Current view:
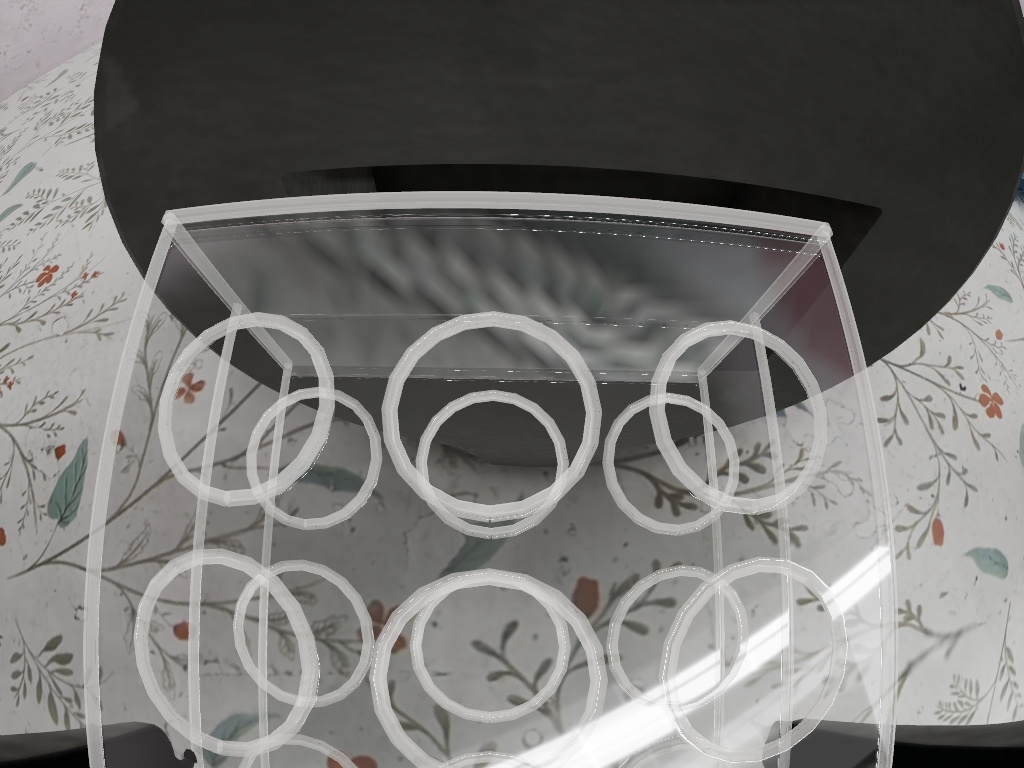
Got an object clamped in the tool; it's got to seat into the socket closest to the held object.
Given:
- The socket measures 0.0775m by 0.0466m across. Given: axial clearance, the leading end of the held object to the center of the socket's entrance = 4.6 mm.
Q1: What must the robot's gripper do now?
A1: Tilt the object's tail end 6 degrees closer to the camera, pivoting on its leading end. Move the object 13 mm right and 5 mm farther from the camera. Then slide it straight in.

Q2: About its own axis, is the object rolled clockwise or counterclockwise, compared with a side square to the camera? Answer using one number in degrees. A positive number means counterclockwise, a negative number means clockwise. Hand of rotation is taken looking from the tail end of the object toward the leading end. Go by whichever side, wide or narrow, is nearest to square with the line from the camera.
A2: 0

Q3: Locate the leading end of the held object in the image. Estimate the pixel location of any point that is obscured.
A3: [495, 300]

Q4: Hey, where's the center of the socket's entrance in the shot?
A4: [587, 291]

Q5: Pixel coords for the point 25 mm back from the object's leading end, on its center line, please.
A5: [491, 487]

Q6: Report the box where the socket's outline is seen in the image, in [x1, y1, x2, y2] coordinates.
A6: [279, 173, 885, 371]

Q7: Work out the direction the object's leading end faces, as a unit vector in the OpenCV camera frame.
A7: [0.01, -0.94, 0.35]

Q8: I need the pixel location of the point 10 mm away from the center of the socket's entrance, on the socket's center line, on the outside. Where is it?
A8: [592, 350]

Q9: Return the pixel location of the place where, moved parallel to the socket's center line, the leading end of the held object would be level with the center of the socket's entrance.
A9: [495, 273]

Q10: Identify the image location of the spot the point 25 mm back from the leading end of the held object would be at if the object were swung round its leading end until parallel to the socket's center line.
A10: [493, 482]
